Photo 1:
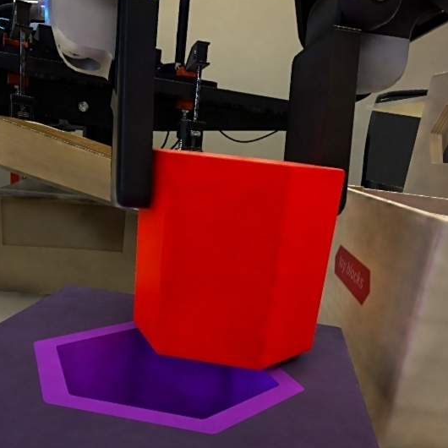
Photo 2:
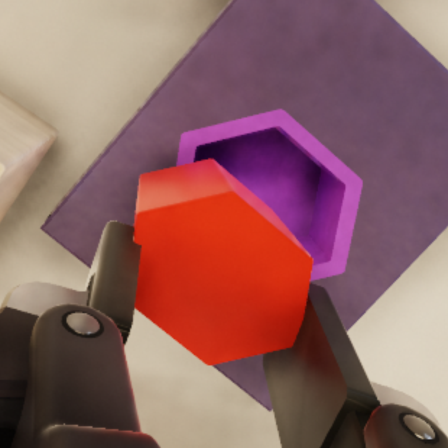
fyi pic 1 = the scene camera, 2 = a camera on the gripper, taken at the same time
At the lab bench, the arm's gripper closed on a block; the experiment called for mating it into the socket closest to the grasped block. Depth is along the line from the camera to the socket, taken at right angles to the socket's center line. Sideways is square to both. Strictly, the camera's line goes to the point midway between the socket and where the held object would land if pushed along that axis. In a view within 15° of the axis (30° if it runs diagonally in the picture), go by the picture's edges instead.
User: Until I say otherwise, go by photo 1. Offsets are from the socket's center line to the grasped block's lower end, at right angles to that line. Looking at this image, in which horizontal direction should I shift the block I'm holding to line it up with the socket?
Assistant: To the left.
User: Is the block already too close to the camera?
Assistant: No
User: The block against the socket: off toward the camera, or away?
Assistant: away
